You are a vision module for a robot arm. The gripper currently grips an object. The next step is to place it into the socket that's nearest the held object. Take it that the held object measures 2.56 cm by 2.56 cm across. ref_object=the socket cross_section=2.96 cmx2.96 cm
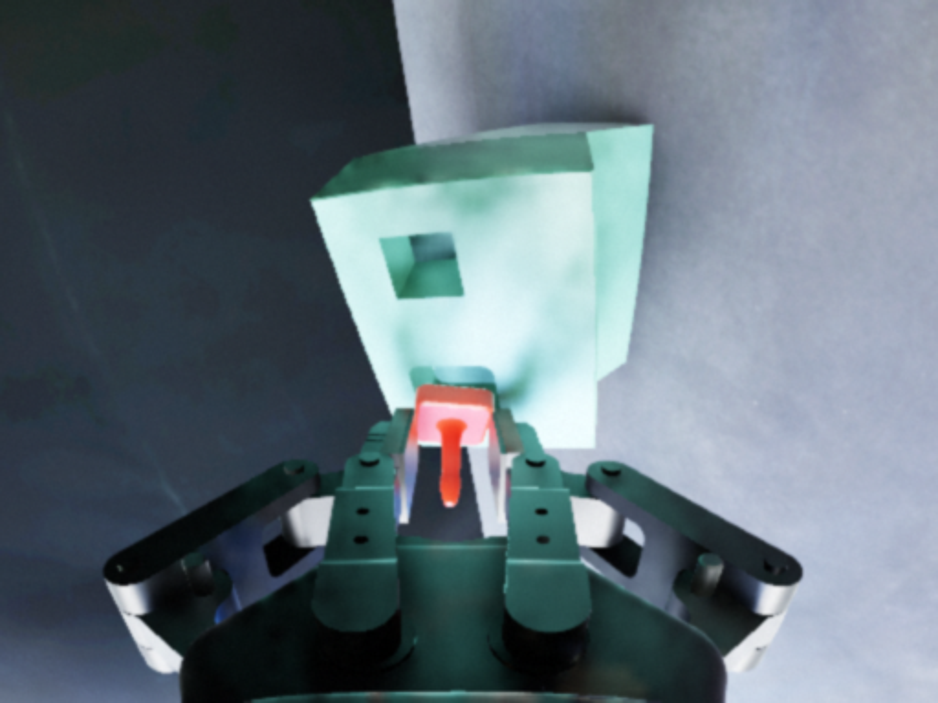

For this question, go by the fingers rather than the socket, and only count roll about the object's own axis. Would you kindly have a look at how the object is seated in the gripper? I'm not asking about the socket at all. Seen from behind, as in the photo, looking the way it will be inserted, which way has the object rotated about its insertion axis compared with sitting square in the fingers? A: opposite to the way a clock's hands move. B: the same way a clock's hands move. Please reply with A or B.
B
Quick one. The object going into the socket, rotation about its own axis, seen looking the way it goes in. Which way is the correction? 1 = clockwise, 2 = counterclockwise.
2
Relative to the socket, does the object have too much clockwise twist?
Yes.
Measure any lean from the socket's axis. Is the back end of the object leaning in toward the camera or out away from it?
away
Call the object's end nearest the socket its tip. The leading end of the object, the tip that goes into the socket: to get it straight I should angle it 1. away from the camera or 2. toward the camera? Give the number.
1
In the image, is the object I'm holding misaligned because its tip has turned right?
No
